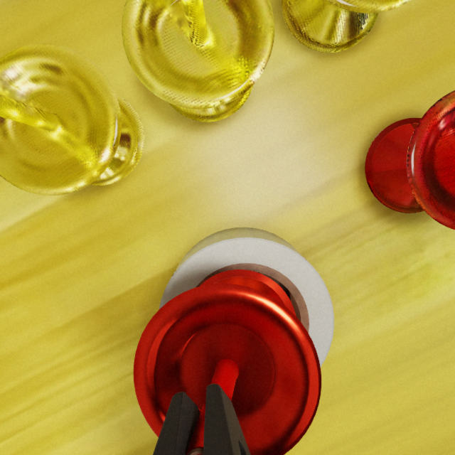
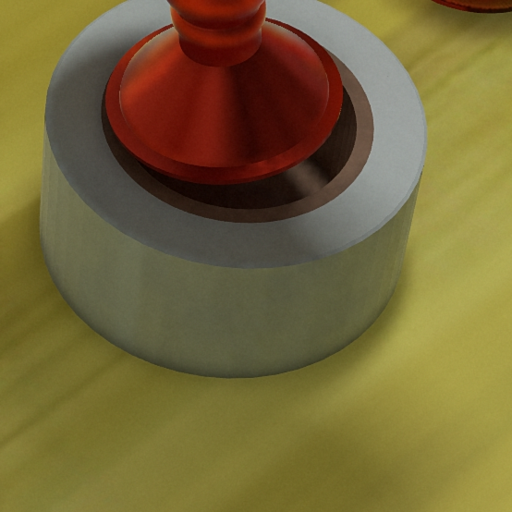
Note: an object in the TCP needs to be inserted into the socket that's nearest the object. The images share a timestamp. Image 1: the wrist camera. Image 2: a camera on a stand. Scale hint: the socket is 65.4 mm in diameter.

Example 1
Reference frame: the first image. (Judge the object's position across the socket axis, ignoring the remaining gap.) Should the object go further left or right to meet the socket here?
right
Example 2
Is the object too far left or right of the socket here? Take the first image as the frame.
left
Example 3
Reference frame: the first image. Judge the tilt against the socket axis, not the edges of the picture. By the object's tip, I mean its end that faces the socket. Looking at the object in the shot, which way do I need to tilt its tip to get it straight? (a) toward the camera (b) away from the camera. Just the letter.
a
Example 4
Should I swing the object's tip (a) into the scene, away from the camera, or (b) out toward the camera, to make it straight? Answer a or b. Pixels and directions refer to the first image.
b
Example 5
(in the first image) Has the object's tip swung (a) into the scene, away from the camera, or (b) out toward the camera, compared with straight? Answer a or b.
a
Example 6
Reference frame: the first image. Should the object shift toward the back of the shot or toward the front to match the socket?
Toward the back
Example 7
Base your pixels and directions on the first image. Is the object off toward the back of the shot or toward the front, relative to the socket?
Toward the front
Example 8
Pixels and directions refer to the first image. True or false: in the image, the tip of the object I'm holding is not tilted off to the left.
True
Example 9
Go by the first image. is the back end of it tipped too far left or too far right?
left
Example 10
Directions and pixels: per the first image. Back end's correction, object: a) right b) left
a
